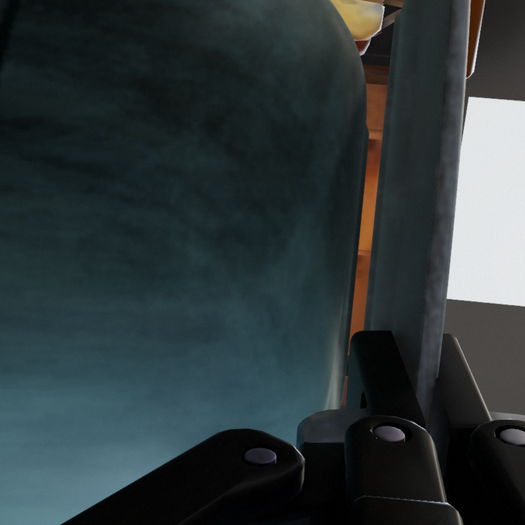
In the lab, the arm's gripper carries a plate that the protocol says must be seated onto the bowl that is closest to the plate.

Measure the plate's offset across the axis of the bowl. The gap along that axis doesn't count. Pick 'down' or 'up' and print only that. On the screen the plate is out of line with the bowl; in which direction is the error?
up

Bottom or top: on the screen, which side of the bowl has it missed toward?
top
